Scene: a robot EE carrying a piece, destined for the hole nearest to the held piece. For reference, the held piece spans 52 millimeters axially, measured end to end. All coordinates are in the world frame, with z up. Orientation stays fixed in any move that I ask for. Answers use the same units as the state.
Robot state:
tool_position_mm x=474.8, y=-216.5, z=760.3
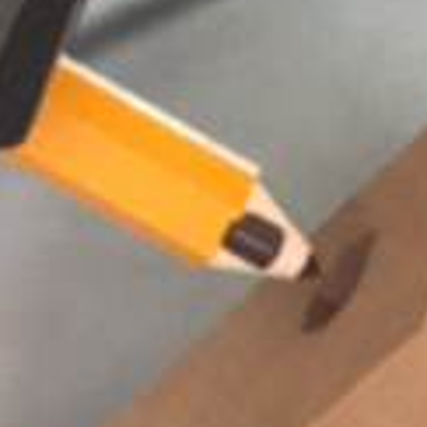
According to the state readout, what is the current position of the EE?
x=474.8, y=-216.5, z=760.3
